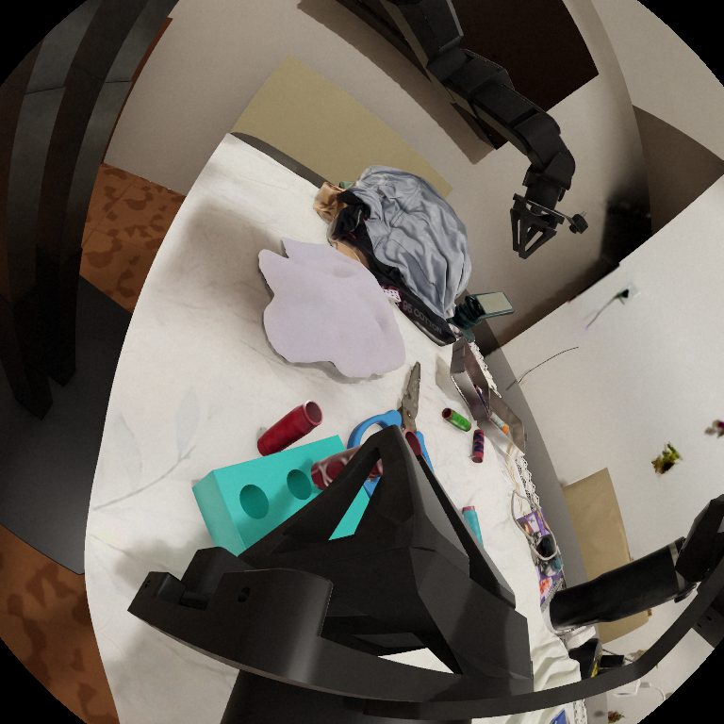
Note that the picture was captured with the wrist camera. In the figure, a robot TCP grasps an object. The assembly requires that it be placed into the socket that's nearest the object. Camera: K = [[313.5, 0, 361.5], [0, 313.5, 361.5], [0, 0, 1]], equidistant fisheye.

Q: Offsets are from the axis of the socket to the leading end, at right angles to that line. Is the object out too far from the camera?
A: Yes
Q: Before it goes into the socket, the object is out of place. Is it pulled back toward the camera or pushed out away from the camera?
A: Pushed out
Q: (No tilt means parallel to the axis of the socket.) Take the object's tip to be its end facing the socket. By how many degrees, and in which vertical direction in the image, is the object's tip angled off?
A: 6° up
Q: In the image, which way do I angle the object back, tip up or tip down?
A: Tip down
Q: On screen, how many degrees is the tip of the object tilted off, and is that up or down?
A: 6°, up
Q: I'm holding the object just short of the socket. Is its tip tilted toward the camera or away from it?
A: Toward the camera.
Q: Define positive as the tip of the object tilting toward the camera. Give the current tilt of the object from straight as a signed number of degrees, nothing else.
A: 3
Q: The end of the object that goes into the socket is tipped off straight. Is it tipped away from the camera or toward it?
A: toward
